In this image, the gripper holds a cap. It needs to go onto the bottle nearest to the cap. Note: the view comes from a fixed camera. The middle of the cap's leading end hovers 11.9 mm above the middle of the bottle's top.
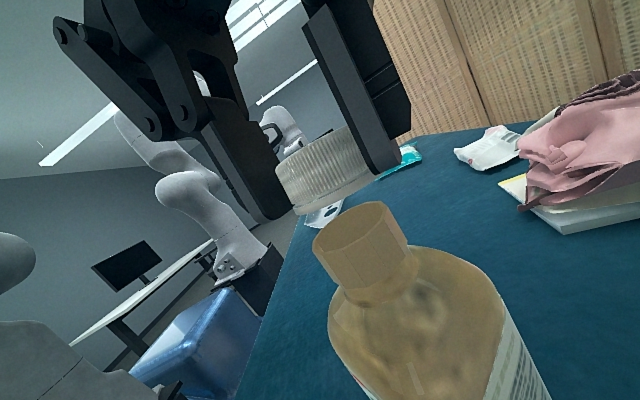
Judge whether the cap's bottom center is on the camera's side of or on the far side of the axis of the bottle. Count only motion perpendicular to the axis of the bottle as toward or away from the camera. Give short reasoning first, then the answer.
Bottom at (340, 190), bottle at (347, 225)
Gap along the axis ≈ 11.9 mm
Pushed straight on, it lands at (355, 215)
Its miss has a component of 3.6 px away from the camera
Scale that way ≈ 0.95 px/mm
Offset = 3.6 / 0.95 = 3.8 mm
Final answer: far side
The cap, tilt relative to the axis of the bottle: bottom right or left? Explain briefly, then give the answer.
Bottom at (340, 190)
10 mm back along its center line: (327, 167)
If it were straight, that would be at (326, 168)
The difference has a component of 2.2 px right
At about 2.69 px/mm, that's 2.2 / 2.69 = 0.8 mm
Its top leans asin(0.8 / 10) = 5° that way, so its bottom points left
Final answer: left
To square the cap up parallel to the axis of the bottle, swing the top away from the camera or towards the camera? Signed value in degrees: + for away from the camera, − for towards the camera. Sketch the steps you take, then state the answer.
If it were straight, the cap would be seen about 78° from end-on
It's seen about 82° from end-on
Its top leans 82 - 78 = 4° away from the camera, so its bottom points towards the camera
Final answer: -4
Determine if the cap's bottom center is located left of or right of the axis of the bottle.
right
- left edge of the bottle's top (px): (311, 247)
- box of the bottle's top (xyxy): [311, 200, 386, 254]
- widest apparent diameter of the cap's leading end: 102 px
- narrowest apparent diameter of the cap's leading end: 14 px
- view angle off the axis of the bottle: 68°
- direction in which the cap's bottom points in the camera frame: [0.47, 0.87, 0.13]
